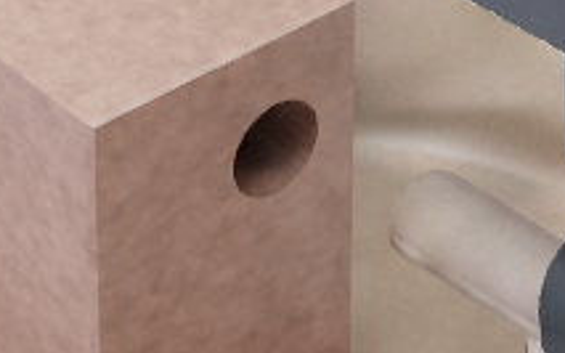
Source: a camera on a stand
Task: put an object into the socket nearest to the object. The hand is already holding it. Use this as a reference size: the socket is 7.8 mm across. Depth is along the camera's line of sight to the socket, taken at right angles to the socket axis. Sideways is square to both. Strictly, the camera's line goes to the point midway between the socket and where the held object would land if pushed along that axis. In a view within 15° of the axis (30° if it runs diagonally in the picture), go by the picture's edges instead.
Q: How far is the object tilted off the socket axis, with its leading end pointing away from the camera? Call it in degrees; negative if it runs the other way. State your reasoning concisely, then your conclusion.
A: Leading end at (420, 210)
10 mm back along its center line: (526, 276)
If it were straight, that would be at (514, 279)
The difference has a component of 8.8 px away from the camera
At about 8.25 px/mm, that's 8.8 / 8.25 = 1.1 mm
Its back end leans asin(1.1 / 10) = 6° that way, so its leading end points toward the camera
So: -6

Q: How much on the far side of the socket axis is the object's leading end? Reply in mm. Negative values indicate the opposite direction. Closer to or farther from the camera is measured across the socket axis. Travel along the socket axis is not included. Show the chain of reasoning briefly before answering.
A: Leading end at (420, 210), socket at (275, 148)
Gap along the axis ≈ 7.1 mm
Pushed straight in, it lands at (354, 161)
Its miss has a component of 70.9 px away from the camera
Scale that way ≈ 8.6 px/mm
Offset = 70.9 / 8.6 = 8.2 mm
So: +8.2
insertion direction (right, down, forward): [-0.65, -0.51, 0.56]
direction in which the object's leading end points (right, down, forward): [-0.74, -0.48, 0.47]
